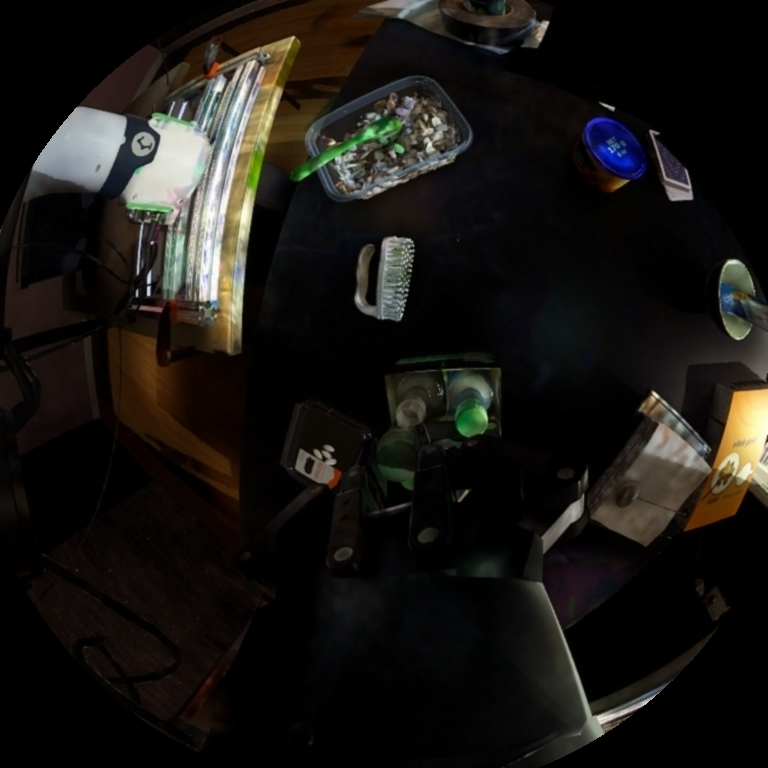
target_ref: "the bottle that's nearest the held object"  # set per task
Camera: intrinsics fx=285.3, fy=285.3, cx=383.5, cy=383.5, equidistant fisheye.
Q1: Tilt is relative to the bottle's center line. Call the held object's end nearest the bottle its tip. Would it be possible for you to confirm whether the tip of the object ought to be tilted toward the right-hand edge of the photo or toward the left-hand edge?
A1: It ought to be tilted toward the right-hand edge.

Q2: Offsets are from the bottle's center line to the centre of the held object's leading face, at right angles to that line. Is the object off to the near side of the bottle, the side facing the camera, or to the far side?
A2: near

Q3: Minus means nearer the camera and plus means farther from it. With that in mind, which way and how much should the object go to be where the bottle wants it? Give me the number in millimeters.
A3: +8.0 mm

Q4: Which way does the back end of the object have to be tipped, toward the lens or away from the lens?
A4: Away from the lens
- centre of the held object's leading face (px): (398, 447)
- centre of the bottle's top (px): (408, 419)
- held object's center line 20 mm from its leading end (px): (399, 463)
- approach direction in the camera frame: [0.26, -0.29, 0.92]
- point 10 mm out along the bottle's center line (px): (405, 424)
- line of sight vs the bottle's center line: 26°
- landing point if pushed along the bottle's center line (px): (414, 411)
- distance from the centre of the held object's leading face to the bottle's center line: 8.3 mm
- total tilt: 14°
